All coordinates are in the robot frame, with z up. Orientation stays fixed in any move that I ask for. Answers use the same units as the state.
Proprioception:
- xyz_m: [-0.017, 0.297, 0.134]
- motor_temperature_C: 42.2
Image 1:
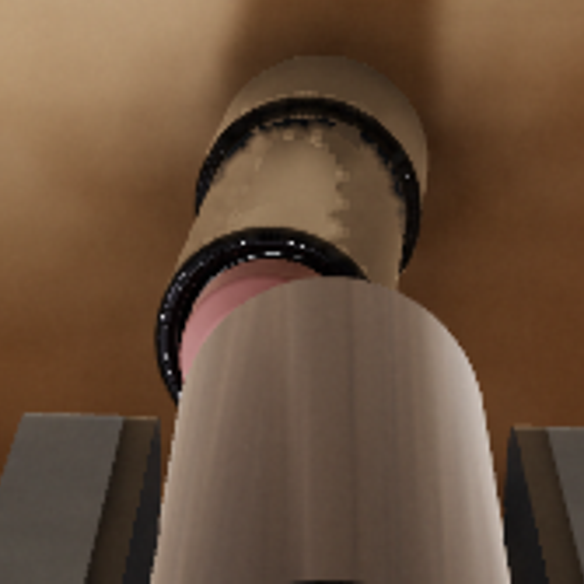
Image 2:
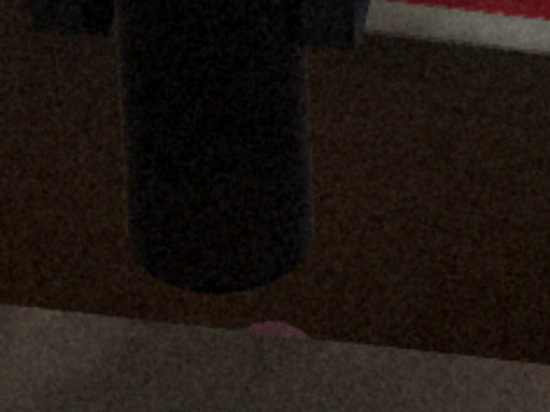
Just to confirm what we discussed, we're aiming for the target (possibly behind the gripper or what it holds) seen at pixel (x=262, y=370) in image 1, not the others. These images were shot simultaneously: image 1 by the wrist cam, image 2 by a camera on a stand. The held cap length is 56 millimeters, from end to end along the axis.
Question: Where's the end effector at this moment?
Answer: [-0.017, 0.297, 0.134]
